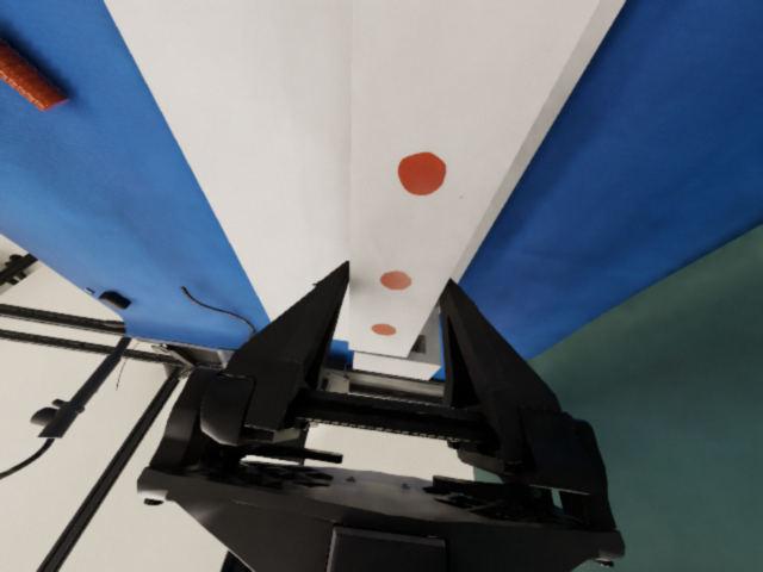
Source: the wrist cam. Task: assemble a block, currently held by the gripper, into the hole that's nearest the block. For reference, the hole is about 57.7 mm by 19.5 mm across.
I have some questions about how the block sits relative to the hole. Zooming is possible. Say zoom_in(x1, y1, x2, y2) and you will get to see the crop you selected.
zoom_in(200, 160, 500, 460)
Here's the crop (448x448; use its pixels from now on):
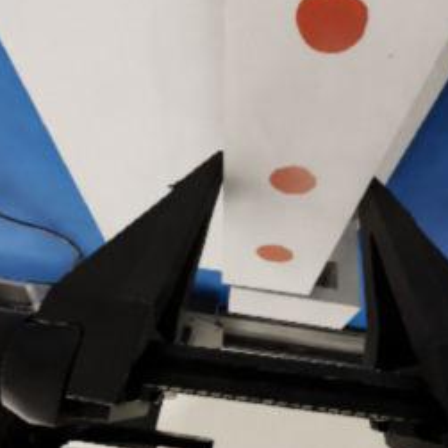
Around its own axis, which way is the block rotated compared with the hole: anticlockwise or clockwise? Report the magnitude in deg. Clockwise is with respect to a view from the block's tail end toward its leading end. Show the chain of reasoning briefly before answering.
Across its leading end, its midline runs from (224, 271) to (308, 283)
Matched to the hole, that would run from (224, 270) to (308, 283)
So it's rolled about 1° anticlockwise
Final answer: 1° anticlockwise
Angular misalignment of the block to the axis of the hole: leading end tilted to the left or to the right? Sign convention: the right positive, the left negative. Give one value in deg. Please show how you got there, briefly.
Leading end at (266, 277)
50 mm back along its center line: (276, 239)
If it were straight, that would be at (278, 238)
The difference has a component of 1.0 px to the left
At about 1.9 px/mm, that's 1.0 / 1.9 = 0.5 mm
Its tail end leans asin(0.5 / 50) = 1° that way, so its leading end points to the right
Final answer: 1
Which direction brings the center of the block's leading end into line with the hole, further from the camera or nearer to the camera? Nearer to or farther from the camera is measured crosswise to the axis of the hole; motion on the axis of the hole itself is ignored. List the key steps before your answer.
Leading end at (266, 277), hole at (295, 268)
Gap along the axis ≈ 2.8 mm
Pushed straight in, it lands at (266, 279)
Its miss has a component of 20.1 px nearer to the camera
Scale that way ≈ 1.4 px/mm
Offset = 20.1 / 1.4 = 14.4 mm
Final answer: further
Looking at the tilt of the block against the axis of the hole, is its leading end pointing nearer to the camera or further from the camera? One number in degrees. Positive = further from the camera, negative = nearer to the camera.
1
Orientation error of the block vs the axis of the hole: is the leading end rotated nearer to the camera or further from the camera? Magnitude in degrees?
1° further
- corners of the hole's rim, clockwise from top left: (254, 249), (337, 262), (337, 289), (250, 275)
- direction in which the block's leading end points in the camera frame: [-0.12, 0.61, 0.79]
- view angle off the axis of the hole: 27°
